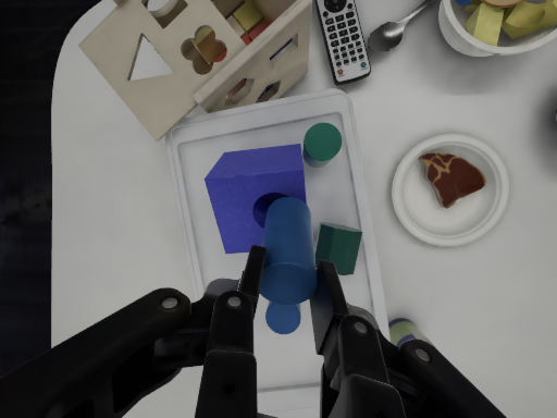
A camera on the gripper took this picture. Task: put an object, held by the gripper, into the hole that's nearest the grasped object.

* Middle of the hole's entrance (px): (275, 212)
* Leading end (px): (288, 215)
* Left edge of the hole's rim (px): (252, 211)
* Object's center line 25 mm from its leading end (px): (287, 239)
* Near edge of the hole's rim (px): (275, 192)
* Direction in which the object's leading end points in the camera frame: [0.05, -0.54, 0.84]
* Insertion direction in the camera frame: [0.04, -0.49, 0.87]
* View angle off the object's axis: 34°
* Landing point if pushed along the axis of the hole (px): (288, 212)
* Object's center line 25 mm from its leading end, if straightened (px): (288, 237)

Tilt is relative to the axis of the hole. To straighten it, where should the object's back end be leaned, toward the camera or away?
It should be leaned toward the camera.

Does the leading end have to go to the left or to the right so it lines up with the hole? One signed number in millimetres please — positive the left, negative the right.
9.4

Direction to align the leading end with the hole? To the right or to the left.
Left

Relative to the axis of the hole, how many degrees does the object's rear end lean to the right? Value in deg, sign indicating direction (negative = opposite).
0
